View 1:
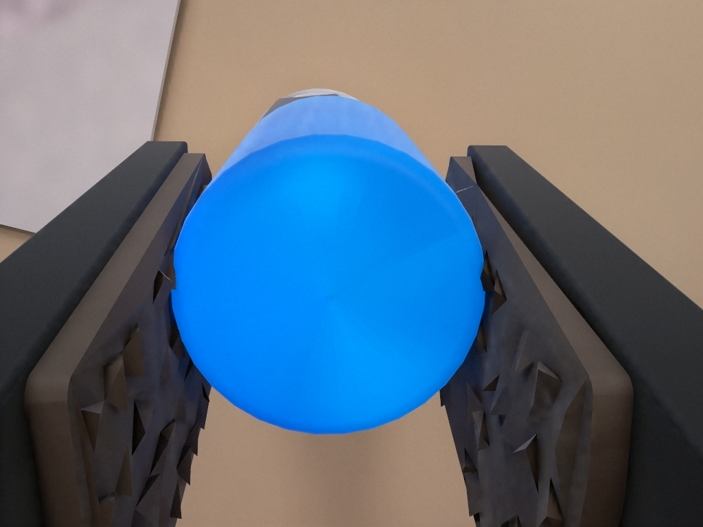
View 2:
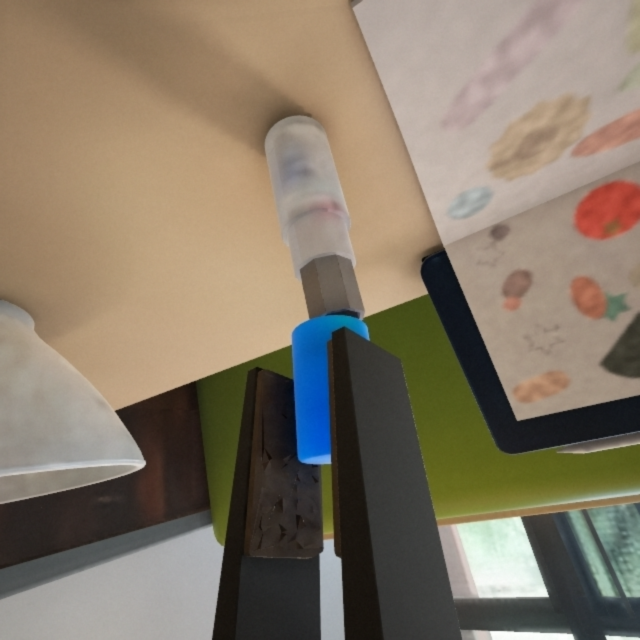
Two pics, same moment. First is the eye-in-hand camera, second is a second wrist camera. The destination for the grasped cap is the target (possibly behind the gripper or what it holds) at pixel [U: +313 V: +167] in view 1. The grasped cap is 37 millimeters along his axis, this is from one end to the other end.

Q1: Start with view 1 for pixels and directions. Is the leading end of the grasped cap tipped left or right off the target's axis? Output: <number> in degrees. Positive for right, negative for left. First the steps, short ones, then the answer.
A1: Leading end at [327, 196]
30 mm back along its center line: [328, 269]
If it were straight, that would be at [324, 215]
The difference has a component of 4.5 px right
At about 12.09 px/mm, that's 4.5 / 12.09 = 0.4 mm
Its rear end leans asin(0.4 / 30) = 1° that way, so its leading end points left
Answer: -1
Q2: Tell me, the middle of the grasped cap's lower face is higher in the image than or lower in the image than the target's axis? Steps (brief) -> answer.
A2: Leading end at [327, 196], target at [313, 167]
Gap along the axis ≈ 4.2 mm
Pushed straight on, it lands at [327, 194]
Its miss has a component of 27.4 px down in the image
Scale that way ≈ 7.97 px/mm
Offset = 27.4 / 7.97 = 3.4 mm
Answer: lower
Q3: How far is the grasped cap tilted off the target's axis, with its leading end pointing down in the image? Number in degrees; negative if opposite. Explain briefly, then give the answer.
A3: Leading end at [327, 196]
30 mm back along its center line: [328, 269]
If it were straight, that would be at [324, 215]
The difference has a component of 54.6 px down in the image
At about 12.01 px/mm, that's 54.6 / 12.01 = 4.5 mm
Its rear end leans asin(4.5 / 30) = 9° that way, so its leading end points up in the image
Answer: -9
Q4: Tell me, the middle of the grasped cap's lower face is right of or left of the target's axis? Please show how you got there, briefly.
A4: Leading end at [327, 196], target at [313, 167]
Gap along the axis ≈ 4.2 mm
Pushed straight on, it lands at [327, 194]
Its miss has a component of 13.9 px right
Scale that way ≈ 7.94 px/mm
Offset = 13.9 / 7.94 = 1.8 mm
Answer: right
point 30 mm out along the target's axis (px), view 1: [304, 172]
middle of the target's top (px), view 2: [337, 320]
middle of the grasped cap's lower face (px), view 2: [329, 333]
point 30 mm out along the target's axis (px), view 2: [359, 413]
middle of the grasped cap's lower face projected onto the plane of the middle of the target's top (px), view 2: [326, 321]
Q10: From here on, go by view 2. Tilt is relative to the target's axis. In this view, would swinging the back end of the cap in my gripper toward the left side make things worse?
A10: Yes
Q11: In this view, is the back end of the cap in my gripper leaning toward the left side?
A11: Yes
